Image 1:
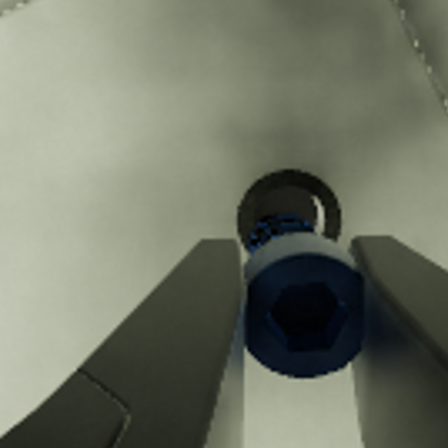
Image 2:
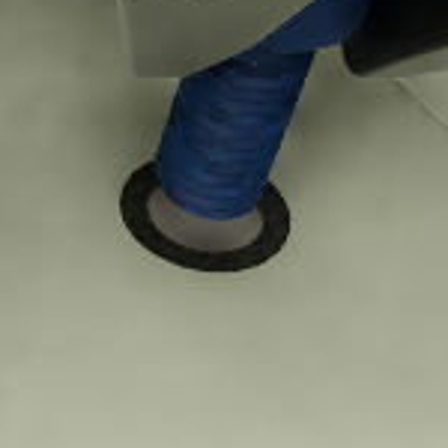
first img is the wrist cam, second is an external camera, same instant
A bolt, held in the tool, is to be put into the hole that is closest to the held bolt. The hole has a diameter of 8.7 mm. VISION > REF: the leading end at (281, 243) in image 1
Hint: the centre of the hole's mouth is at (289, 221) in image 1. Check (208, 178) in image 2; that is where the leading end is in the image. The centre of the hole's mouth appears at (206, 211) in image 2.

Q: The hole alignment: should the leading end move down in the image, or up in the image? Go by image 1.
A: up
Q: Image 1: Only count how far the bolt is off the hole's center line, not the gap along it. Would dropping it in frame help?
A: No
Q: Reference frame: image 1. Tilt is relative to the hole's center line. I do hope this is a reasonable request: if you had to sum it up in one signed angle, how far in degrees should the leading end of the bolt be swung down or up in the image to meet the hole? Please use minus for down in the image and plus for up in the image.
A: -7°
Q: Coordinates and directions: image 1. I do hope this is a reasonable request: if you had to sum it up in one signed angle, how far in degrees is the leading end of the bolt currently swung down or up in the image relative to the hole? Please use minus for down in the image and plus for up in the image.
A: +7°
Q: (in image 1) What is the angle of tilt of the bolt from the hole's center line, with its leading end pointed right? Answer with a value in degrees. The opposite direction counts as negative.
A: -1
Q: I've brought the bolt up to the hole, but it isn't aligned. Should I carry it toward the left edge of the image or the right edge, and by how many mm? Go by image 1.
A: The right edge, 1.2 mm
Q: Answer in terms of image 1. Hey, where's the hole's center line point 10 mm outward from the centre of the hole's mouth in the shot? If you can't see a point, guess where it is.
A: (294, 230)
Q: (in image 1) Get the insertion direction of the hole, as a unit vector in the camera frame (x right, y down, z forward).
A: [0.05, 0.07, 1.00]
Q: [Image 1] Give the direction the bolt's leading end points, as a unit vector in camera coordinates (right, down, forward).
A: [0.03, -0.05, 1.00]
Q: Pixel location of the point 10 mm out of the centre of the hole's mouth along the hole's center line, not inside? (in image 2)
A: (228, 114)
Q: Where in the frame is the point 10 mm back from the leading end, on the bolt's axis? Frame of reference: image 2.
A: (237, 88)
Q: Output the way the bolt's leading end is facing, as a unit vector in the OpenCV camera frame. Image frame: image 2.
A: [-0.33, 0.63, 0.70]
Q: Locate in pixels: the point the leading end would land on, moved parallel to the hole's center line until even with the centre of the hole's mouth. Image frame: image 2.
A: (195, 231)
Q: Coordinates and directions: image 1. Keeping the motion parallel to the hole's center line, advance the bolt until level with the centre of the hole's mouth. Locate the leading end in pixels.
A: (279, 238)
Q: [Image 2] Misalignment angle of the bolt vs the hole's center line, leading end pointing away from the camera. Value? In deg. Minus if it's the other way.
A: 6
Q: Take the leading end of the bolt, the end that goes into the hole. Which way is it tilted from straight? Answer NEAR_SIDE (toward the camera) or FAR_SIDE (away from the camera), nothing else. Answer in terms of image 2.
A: FAR_SIDE
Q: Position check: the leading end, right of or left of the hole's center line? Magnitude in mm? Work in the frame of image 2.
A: 0.4 mm left
